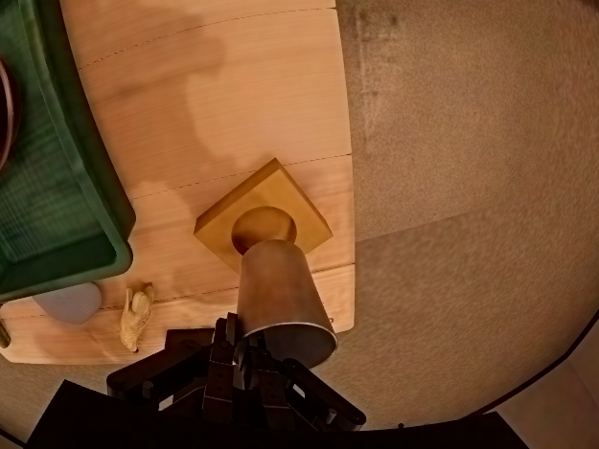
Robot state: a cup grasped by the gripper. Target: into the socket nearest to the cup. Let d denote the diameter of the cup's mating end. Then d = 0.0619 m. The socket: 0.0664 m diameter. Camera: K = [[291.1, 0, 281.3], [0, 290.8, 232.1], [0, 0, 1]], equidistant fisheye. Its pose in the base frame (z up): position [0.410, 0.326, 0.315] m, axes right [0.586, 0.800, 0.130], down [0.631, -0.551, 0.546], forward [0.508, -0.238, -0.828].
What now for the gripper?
Swing the cup's tail end 2° closer to the camera, pivoting on its leading end. Shift the cup 4 mm left and 8 mm closer to the camera. Then push it straight in.
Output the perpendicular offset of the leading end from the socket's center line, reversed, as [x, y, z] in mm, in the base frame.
[-9.2, 0.7, 0.0]
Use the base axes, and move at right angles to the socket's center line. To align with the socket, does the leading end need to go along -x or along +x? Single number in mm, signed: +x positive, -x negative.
-9
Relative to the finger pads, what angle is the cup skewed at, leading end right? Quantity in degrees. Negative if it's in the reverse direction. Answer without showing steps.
-5
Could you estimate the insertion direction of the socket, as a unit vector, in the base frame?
[0.00, 0.00, -1.00]
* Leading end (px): (273, 264)
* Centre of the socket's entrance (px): (264, 235)
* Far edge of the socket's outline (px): (268, 260)
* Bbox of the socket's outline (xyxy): [231, 206, 296, 261]
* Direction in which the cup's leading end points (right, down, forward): [-0.11, -0.58, 0.81]
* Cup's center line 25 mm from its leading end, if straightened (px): (276, 282)
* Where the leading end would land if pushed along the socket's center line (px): (269, 241)
